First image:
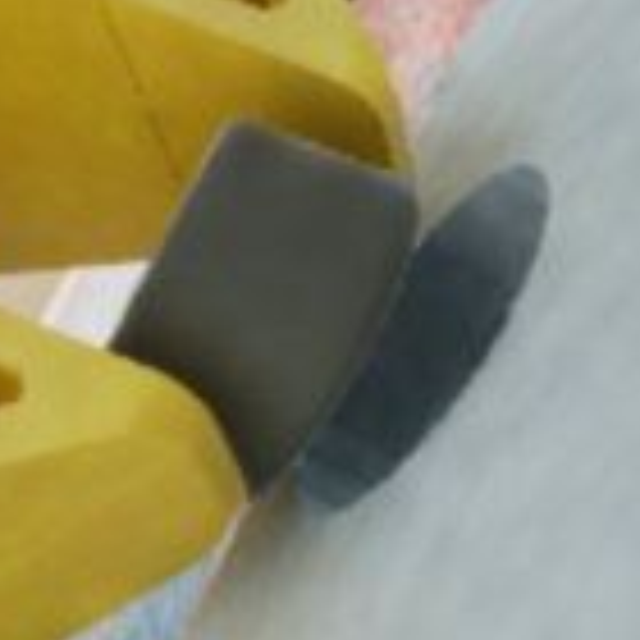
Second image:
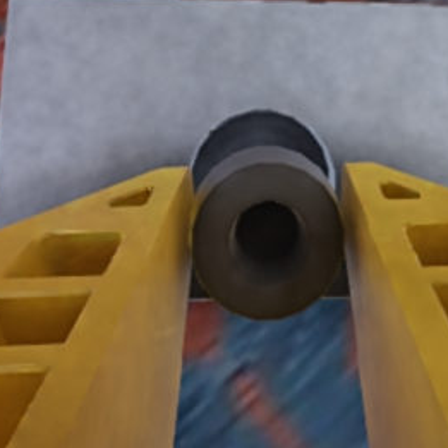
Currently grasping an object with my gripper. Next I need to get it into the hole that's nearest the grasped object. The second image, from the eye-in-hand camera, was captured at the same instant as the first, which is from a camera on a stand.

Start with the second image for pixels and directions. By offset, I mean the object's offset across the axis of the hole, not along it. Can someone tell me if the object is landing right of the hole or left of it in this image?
It's landing right of it.
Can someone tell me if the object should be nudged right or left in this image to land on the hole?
It should be nudged left.
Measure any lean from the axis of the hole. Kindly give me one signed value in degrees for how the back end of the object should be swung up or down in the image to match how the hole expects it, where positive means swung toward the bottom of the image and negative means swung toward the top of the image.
-4.2°
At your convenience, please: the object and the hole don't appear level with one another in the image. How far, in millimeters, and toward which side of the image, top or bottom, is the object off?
Toward the bottom, 6 mm
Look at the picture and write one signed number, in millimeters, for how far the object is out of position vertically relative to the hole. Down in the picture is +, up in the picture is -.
+6 mm
